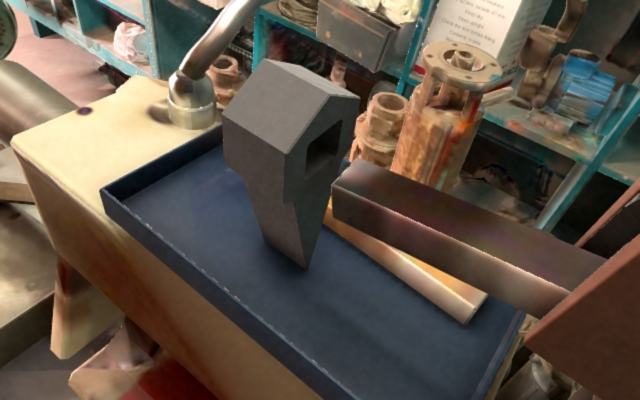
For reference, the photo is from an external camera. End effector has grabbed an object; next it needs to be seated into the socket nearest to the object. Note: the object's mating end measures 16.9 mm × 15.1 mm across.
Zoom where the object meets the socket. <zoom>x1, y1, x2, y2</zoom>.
<zoom>240, 0, 580, 340</zoom>
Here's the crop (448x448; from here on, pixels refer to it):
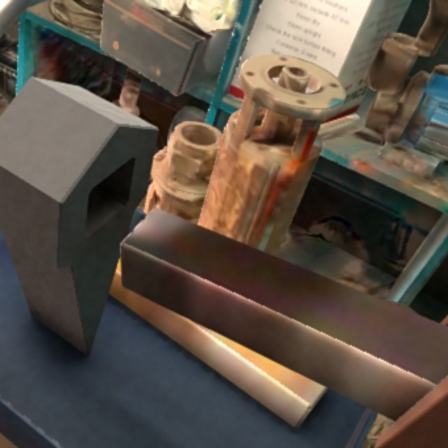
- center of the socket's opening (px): (110, 198)

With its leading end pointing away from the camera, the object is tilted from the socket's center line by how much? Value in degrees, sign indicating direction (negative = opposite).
5

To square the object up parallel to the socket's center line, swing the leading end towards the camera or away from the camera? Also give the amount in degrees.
5 degrees towards

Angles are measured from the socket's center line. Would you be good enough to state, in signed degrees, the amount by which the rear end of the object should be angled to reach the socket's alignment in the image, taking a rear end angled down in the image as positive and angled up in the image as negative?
+7°

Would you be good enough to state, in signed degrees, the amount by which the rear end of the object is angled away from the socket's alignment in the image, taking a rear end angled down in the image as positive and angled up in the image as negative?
-7°
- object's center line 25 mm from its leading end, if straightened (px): (222, 299)

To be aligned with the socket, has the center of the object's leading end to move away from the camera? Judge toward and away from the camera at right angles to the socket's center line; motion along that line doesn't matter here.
no

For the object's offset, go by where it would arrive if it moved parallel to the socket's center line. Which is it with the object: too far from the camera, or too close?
Too far from the camera, 6 mm.
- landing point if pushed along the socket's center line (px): (104, 226)
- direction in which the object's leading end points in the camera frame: [-0.81, -0.39, 0.44]
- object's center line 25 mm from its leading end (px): (227, 287)
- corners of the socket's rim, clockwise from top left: (89, 190), (136, 154), (128, 204), (84, 241)
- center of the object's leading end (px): (136, 245)
